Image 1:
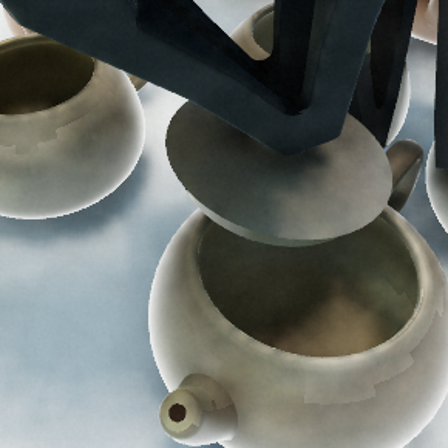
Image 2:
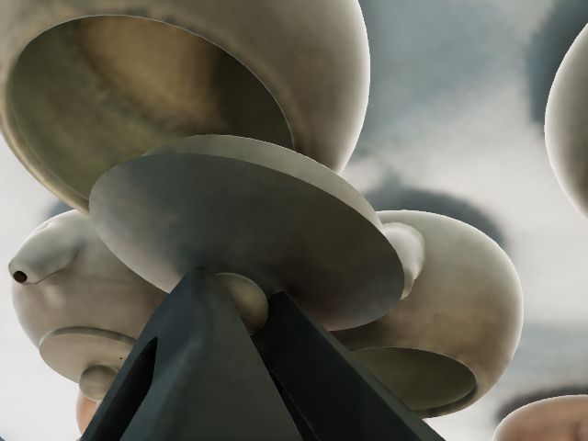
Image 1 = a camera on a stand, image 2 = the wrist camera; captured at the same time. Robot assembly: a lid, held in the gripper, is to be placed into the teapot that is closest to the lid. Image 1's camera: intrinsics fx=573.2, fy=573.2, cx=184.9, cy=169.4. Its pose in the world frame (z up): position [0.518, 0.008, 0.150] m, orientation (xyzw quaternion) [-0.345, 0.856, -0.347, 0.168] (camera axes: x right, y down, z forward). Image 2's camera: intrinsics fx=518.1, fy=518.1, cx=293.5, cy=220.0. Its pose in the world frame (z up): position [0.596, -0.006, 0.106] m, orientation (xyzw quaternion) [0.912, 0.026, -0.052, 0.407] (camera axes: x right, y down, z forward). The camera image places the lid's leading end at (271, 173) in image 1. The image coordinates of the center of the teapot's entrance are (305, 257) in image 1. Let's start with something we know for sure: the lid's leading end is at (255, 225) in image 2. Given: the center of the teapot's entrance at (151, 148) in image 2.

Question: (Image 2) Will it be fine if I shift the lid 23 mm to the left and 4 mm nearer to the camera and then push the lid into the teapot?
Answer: No. Tilt the lid's tail end 3° to the right and 9° nearer to the camera, pivoting on its leading end. Then make that move, and guide it straight in.
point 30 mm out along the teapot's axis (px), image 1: (320, 170)
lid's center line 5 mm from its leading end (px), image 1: (275, 159)
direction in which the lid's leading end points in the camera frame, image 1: [-0.12, 0.72, 0.69]
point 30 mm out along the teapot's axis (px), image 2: (92, 277)
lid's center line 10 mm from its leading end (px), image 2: (241, 270)
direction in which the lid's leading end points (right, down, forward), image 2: [0.22, -0.81, 0.55]
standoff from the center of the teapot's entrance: 7 mm
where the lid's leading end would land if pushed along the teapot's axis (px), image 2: (261, 200)
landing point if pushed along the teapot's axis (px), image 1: (270, 191)
